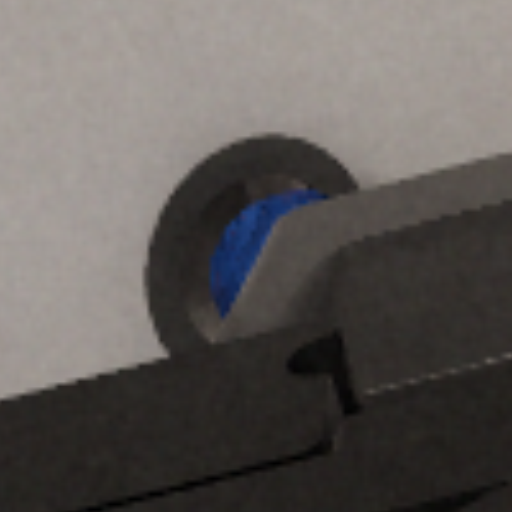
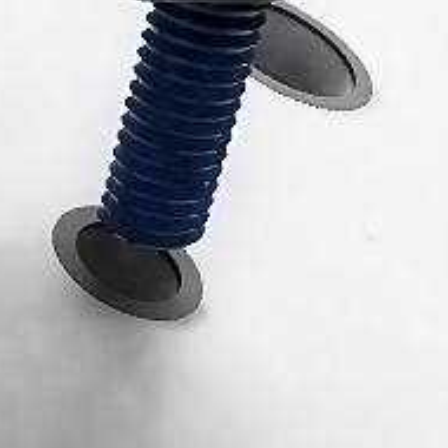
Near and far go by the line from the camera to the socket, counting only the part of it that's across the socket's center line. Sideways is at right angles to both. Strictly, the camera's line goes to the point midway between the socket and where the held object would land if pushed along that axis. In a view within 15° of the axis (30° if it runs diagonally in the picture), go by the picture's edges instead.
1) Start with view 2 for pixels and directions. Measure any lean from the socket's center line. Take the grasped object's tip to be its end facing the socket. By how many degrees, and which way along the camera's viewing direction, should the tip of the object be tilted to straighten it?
6.9° away from the camera
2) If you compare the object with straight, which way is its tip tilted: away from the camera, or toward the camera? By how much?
Toward the camera, 6.9 degrees
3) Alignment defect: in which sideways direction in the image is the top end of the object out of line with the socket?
Left
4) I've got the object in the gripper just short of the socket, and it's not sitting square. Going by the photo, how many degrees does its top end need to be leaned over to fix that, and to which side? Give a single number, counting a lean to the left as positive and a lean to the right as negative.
-13.1°
